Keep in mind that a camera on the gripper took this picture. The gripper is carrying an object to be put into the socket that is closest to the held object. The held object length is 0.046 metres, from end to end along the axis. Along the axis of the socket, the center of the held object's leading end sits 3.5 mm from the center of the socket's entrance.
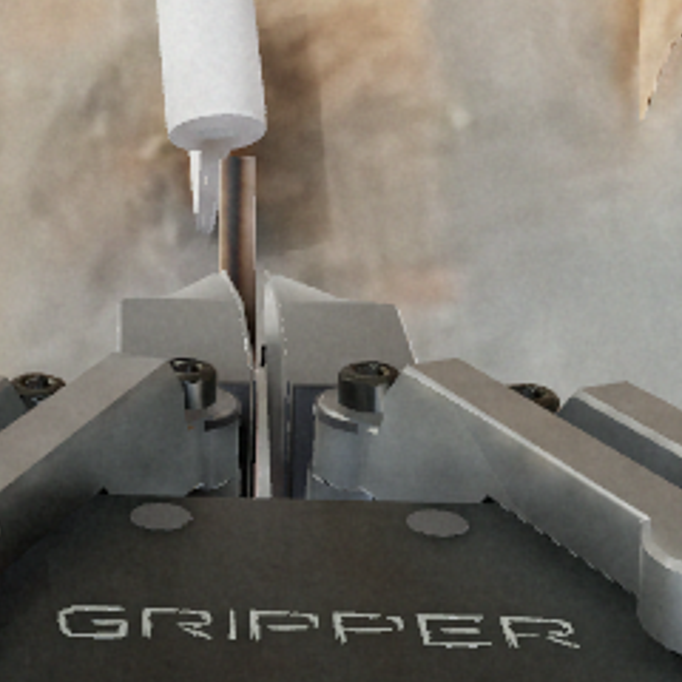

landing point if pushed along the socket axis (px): (234,132)

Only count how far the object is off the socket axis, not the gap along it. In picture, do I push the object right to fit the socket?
No
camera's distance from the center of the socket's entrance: 24.1 cm
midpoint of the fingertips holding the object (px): (239,281)
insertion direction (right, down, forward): [-0.06, -0.88, 0.48]
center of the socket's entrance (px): (217,133)
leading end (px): (237,158)
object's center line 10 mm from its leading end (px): (238,234)
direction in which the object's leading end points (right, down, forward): [0.02, -0.88, 0.48]
